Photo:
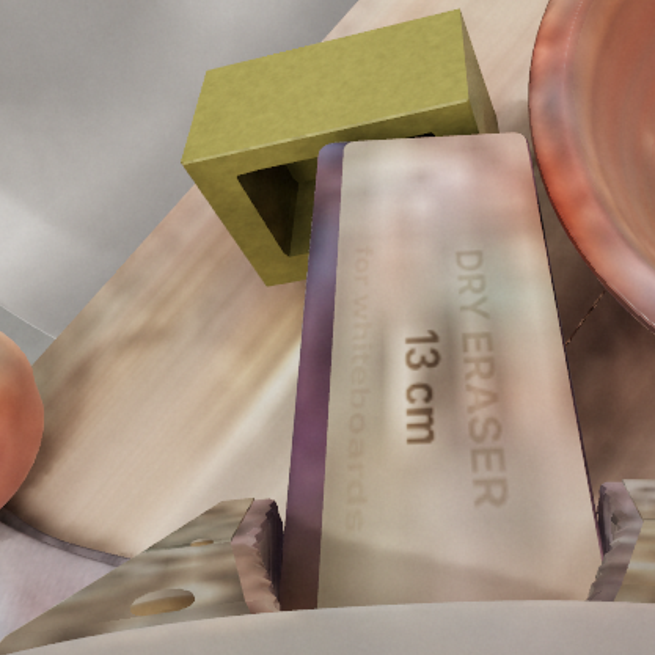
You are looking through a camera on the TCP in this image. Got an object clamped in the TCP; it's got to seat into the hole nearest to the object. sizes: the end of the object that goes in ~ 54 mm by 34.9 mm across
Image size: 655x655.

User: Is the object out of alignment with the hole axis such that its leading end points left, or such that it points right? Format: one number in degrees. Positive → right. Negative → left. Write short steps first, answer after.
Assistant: Leading end at (425, 180)
50 mm back along its center line: (432, 340)
If it were straight, that would be at (430, 339)
The difference has a component of 1.8 px right
At about 4.39 px/mm, that's 1.8 / 4.39 = 0.4 mm
Its rear end leans asin(0.4 / 50) = 0° that way
Answer: 0

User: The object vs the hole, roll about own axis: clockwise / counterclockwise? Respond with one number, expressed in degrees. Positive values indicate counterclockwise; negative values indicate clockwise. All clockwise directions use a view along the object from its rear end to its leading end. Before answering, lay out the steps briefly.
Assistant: Across its leading end, its midline runs from (330, 185) to (520, 175)
Matched to the hole, that would run from (335, 199) to (519, 161)
So it's rolled about 13° clockwise
Answer: -13

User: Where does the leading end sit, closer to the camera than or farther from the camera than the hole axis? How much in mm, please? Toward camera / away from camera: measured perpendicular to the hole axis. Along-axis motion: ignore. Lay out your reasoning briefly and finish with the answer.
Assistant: Leading end at (425, 180), hole at (354, 199)
Gap along the axis ≈ 3.8 mm
Pushed straight in, it lands at (425, 170)
Its miss has a component of 29.7 px closer to the camera
Scale that way ≈ 2.46 px/mm
Offset = 29.7 / 2.46 = 12.1 mm
Answer: Closer, 12.1 mm

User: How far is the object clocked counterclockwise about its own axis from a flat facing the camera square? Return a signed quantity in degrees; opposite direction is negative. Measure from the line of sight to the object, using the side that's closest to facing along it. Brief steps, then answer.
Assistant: Across its leading end, its midline runs from (330, 185) to (520, 175)
Square to the camera, that would run from (330, 184) to (520, 176)
So it's rolled about 1° counterclockwise
Answer: 1

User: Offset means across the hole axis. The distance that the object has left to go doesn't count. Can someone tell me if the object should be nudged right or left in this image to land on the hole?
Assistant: It should be nudged left.

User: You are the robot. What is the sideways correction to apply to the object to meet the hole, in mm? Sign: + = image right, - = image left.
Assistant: -19.8 mm
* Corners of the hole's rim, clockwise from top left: (234, 175), (433, 131), (466, 222), (286, 257)
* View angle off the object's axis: 47 degrees
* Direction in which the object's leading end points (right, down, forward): [-0.02, -0.71, 0.71]
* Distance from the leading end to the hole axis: 23.2 mm
